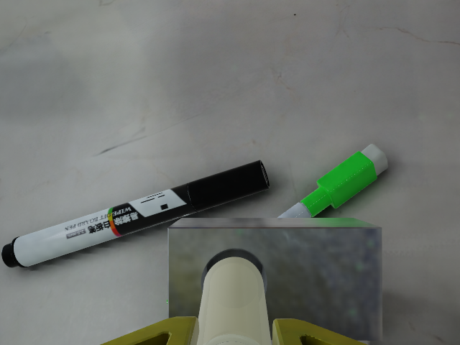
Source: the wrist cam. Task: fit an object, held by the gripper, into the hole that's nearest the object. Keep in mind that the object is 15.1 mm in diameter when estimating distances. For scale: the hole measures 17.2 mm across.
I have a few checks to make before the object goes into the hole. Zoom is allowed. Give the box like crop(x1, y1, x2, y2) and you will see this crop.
crop(170, 205, 310, 345)
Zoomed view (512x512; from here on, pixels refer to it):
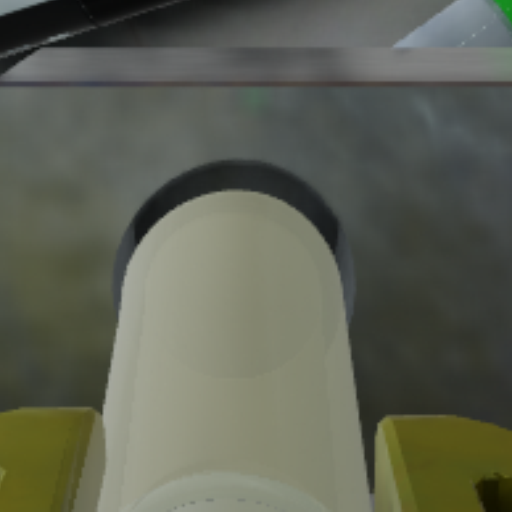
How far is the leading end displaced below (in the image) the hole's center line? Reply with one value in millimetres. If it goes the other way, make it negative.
0
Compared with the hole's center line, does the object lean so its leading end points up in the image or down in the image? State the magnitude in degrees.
10° up
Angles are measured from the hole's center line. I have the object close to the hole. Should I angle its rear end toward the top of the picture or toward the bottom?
Top
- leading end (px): (233, 295)
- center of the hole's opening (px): (234, 281)
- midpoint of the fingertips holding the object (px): (229, 464)
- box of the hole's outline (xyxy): [112, 159, 355, 401]
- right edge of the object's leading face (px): (345, 295)
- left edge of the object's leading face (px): (121, 295)
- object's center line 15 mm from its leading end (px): (231, 388)
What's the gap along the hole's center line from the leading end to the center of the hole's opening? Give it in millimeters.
Unclear when looking along the axis: probably 0 to 14 mm. A side view would settle it.
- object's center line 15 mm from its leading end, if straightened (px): (231, 348)
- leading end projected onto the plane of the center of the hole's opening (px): (233, 283)
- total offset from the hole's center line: 0 mm
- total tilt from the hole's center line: 10°
